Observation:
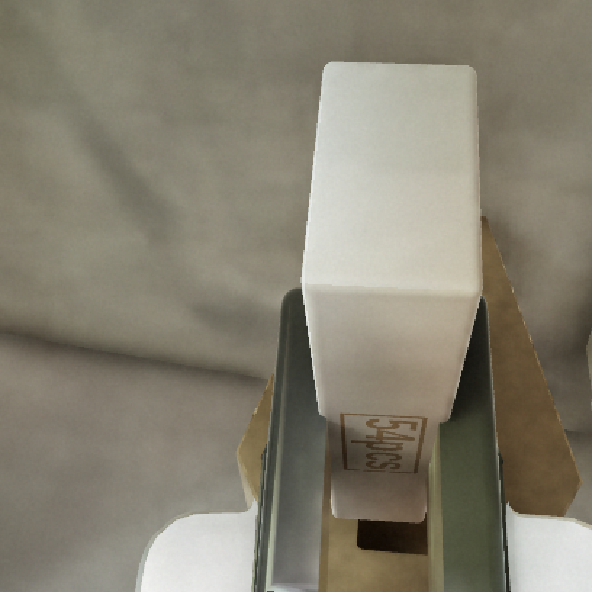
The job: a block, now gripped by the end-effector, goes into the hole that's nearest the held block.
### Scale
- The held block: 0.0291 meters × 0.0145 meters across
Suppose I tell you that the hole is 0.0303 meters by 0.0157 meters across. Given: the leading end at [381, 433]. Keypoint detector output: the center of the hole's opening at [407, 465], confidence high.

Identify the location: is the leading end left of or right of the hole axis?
left
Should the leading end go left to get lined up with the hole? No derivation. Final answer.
no
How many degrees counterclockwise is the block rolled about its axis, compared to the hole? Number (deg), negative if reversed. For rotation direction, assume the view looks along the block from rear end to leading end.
1
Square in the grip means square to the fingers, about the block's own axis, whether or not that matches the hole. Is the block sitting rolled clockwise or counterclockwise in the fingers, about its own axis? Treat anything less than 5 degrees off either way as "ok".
ok
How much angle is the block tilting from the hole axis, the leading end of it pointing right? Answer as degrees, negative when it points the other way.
1
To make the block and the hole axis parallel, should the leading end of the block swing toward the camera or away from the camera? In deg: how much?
toward, 8 degrees
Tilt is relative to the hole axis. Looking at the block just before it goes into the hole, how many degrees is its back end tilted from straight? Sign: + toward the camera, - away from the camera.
+8°
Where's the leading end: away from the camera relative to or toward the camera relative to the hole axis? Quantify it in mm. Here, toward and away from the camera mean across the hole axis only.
away, 1.2 mm
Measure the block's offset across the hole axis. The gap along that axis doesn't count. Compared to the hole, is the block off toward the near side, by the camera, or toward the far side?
Toward the far side, 1.2 mm.
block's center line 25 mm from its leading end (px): [384, 373]
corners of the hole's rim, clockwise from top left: [368, 385], [453, 392], [453, 557], [356, 548]
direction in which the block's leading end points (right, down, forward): [0.03, 0.50, 0.86]
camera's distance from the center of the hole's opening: 14.4 cm
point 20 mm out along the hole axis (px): [417, 411]
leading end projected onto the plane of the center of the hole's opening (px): [379, 454]
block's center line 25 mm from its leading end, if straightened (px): [390, 353]
